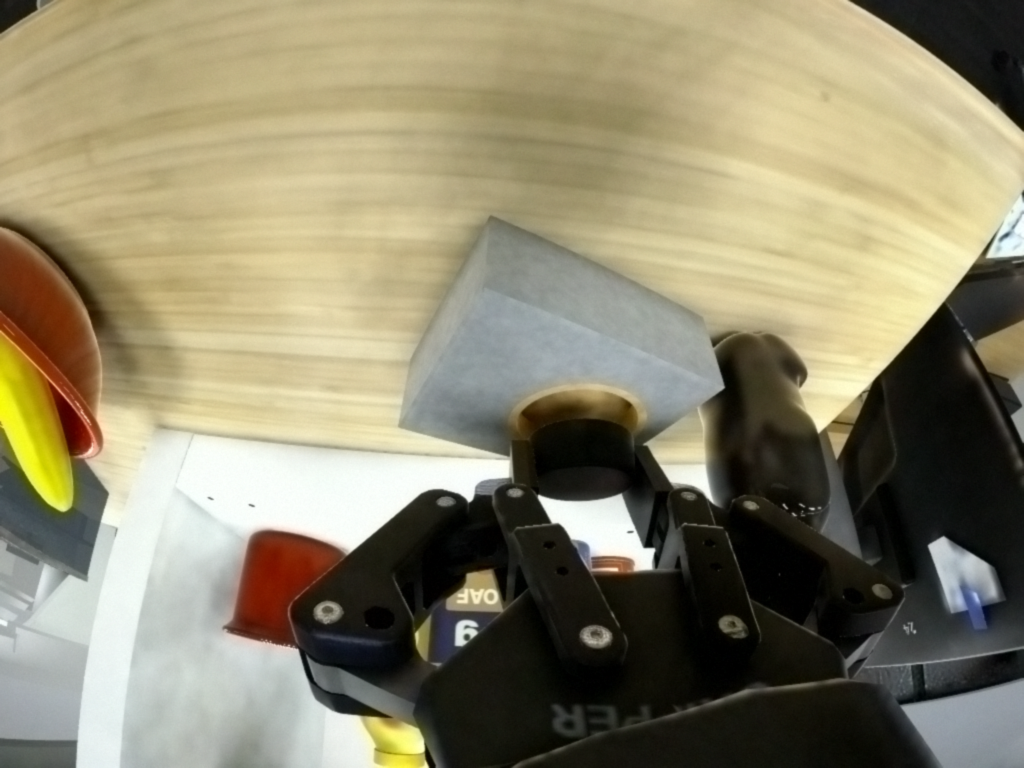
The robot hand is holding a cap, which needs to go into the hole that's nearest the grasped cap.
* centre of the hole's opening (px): (577, 424)
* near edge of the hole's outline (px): (575, 389)
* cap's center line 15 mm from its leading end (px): (581, 481)
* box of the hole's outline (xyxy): [516, 389, 638, 453]
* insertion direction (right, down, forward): [0.02, -0.81, 0.59]
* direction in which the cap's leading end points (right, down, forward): [0.03, -0.84, 0.54]
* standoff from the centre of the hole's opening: 4.1 mm
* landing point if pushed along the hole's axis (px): (579, 433)
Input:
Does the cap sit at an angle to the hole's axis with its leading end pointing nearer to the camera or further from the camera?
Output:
nearer
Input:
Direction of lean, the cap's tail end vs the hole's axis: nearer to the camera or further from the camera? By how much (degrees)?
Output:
further, 3 deg
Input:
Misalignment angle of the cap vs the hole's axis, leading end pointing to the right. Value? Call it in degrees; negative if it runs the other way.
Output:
1
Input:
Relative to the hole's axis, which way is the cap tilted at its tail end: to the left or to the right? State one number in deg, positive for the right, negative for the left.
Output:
-1
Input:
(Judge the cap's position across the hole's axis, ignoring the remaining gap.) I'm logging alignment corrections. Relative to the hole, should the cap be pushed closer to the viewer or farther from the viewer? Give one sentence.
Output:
It should be pushed closer to the viewer.
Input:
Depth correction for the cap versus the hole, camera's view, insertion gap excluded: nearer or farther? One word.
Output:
nearer
